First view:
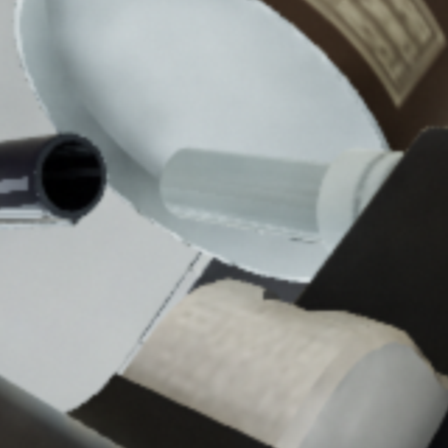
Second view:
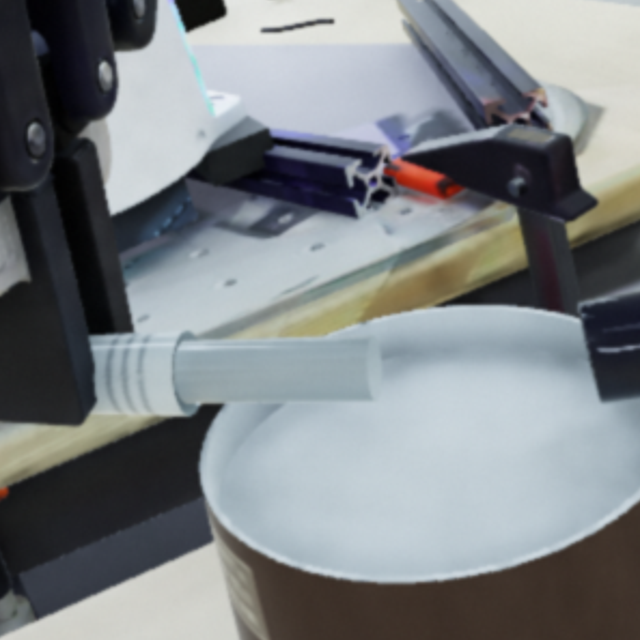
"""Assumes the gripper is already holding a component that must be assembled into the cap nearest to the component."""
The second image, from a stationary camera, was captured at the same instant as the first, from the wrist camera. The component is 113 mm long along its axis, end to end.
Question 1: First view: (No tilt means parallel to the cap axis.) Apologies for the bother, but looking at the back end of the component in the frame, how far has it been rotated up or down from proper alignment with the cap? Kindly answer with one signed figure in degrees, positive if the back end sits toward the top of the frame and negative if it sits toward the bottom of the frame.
-8°

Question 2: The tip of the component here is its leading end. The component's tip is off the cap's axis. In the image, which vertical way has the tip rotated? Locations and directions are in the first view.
Up

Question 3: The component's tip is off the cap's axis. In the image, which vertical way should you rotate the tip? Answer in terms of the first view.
Down

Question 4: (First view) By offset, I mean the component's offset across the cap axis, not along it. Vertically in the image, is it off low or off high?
Low
